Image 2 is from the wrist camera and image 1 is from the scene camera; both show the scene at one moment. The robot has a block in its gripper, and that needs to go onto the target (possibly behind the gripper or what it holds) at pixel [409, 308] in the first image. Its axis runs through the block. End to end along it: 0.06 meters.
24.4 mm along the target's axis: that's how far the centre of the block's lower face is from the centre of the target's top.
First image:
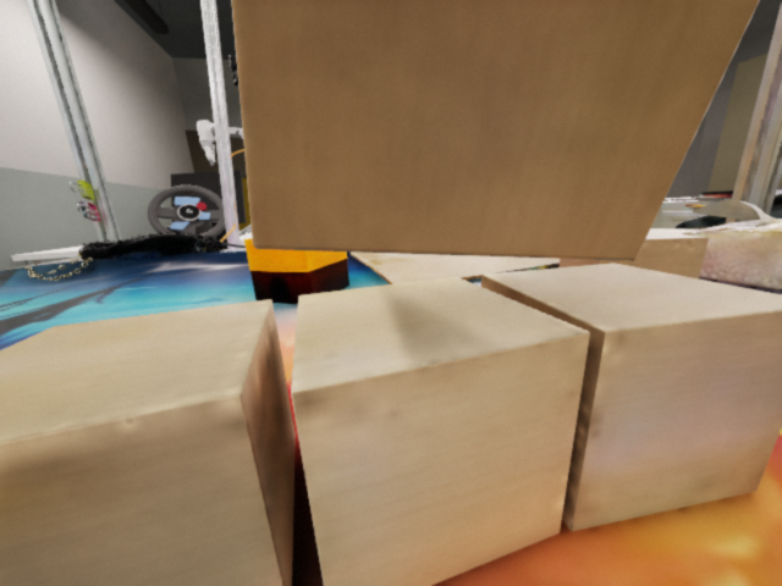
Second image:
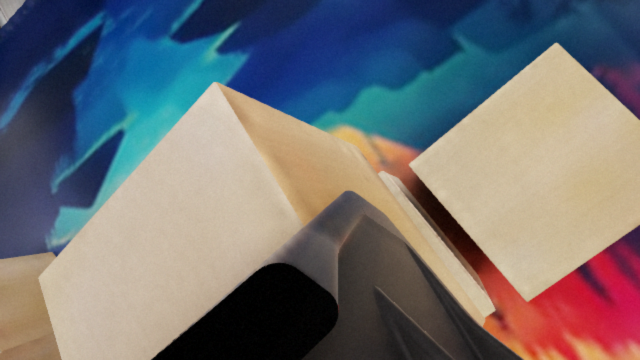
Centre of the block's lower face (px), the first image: (415, 217)
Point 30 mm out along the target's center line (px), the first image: (405, 193)
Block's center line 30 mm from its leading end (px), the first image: (439, 49)
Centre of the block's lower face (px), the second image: (336, 283)
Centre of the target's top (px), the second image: (366, 288)
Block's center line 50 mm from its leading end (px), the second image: (214, 318)
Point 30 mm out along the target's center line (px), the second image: (347, 313)
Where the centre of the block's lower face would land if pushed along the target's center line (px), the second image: (353, 268)
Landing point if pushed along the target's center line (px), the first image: (418, 319)
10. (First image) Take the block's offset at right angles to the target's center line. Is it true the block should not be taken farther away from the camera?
No
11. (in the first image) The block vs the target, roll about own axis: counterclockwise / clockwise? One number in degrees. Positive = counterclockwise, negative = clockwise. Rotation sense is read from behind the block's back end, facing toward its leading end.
-1
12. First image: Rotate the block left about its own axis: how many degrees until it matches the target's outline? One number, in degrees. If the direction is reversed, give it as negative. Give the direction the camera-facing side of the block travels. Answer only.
-1
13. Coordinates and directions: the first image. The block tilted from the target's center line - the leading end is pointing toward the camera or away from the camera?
Away
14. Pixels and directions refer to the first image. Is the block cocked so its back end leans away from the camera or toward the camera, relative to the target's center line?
Toward
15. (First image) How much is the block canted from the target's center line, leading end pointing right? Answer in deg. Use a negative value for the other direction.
-10
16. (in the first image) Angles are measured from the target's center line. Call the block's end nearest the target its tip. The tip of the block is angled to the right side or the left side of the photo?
It is angled to the left side.
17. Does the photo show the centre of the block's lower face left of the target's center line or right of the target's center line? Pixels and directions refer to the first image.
Right
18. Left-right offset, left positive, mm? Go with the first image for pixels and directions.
-2.2 mm
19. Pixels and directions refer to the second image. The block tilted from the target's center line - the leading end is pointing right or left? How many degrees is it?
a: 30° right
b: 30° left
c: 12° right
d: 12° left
c
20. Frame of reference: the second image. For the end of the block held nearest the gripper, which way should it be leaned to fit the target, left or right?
right
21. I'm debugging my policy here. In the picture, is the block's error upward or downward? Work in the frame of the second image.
Upward
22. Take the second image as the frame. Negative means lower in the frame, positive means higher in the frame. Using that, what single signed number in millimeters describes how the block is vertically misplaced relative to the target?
+6.7 mm
